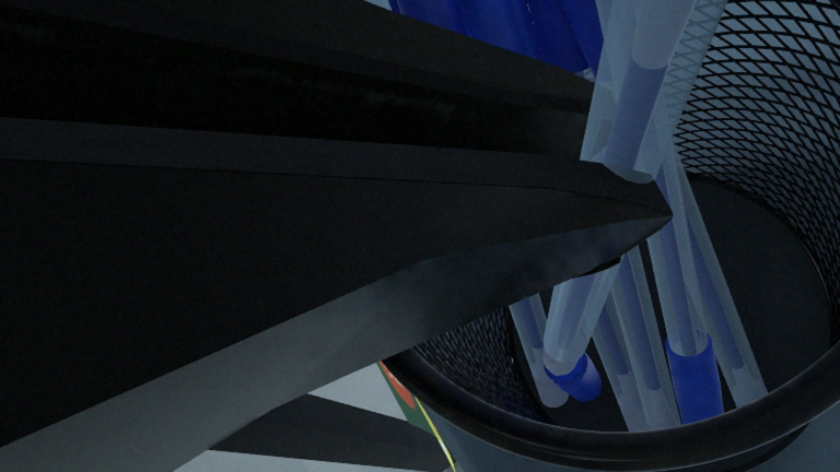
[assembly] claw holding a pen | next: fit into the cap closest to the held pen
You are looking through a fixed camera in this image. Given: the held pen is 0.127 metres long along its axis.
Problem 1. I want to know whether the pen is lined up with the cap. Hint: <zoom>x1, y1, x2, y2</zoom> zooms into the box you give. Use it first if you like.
<zoom>510, 320, 630, 440</zoom>
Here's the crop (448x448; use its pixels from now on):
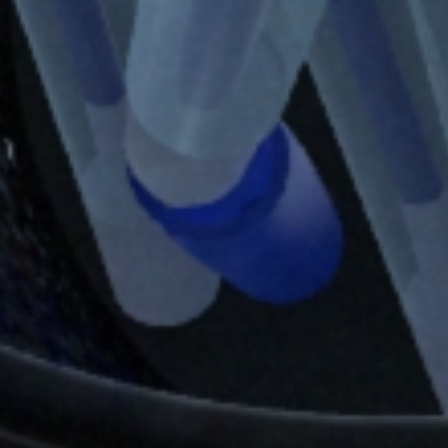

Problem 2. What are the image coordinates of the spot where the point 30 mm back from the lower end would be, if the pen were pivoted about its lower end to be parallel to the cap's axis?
[66, 106]

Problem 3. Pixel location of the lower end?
[169, 202]

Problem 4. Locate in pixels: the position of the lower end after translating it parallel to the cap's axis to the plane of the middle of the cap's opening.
[178, 211]

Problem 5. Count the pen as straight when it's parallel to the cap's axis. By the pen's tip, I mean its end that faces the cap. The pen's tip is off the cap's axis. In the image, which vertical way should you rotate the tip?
Up

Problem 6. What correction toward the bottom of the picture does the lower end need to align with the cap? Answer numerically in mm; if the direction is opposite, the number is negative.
-3.0

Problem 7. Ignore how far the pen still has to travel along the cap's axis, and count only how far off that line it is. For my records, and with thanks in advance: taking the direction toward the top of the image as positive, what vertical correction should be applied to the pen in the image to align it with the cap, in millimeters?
+3.0 mm

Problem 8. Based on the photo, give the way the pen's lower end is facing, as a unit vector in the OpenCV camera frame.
[0.10, 0.41, 0.91]

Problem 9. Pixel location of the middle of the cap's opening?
[206, 157]

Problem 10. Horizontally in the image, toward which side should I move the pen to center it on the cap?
The right.

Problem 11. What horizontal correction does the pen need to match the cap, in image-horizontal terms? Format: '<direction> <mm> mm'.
right 1.8 mm

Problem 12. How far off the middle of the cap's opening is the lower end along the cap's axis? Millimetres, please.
Unclear when looking along the axis: roughly 0 to 13 mm. A look from the side would help.

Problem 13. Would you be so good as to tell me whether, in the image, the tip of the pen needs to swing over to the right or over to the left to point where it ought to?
It needs to swing 13° over to the right.

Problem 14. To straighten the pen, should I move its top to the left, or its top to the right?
Top to the left

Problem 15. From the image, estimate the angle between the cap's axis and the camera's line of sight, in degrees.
12 degrees

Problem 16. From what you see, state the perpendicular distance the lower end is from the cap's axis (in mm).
3.5 mm
